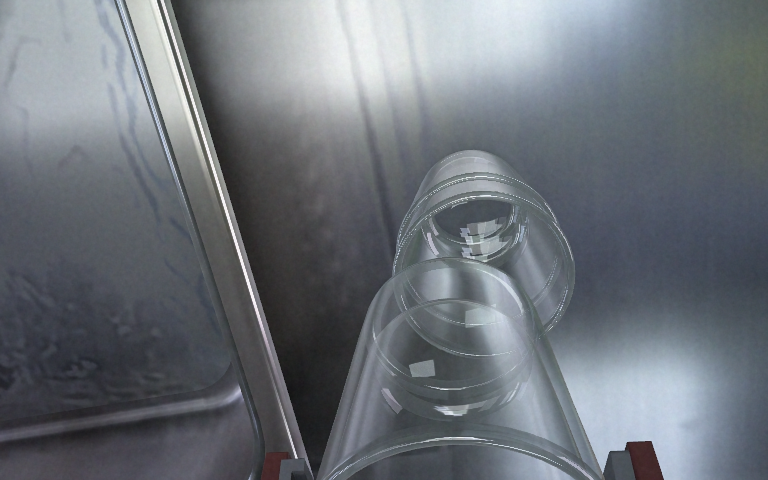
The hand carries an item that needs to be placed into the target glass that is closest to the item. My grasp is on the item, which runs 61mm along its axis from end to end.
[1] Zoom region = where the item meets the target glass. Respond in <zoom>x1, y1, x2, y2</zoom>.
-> <zoom>180, 20, 640, 480</zoom>
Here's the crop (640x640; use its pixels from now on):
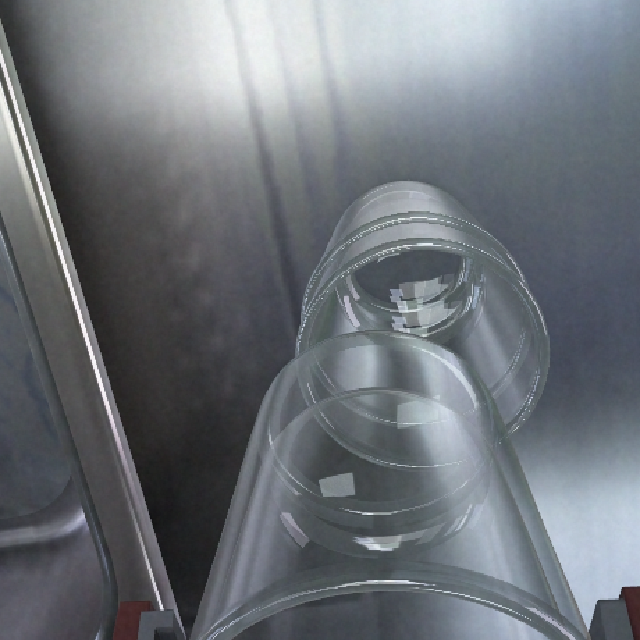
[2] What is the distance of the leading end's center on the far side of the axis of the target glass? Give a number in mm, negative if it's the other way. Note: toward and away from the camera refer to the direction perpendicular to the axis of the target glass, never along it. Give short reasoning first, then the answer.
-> Leading end at (376, 426), target glass at (421, 362)
Gap along the axis ≈ 36.4 mm
Pushed straight in, it lands at (373, 344)
Its miss has a component of 22.0 px closer to the camera
Scale that way ≈ 4.51 px/mm
Offset = 22.0 / 4.51 = 4.9 mm
Answer: -4.9
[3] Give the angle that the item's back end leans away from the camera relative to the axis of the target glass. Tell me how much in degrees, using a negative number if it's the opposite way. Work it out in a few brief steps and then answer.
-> If it were straight, the item would be seen about 27° from end-on
It's seen about 38° from end-on
Its back end leans 38 - 27 = 11° farther from the camera, so its leading end points closer to the camera
Answer: 11
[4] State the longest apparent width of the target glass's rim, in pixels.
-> 236 px
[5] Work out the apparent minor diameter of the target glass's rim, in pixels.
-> 213 px
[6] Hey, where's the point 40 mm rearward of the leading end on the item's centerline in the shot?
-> (383, 608)
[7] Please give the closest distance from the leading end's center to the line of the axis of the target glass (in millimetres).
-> 10.6 mm
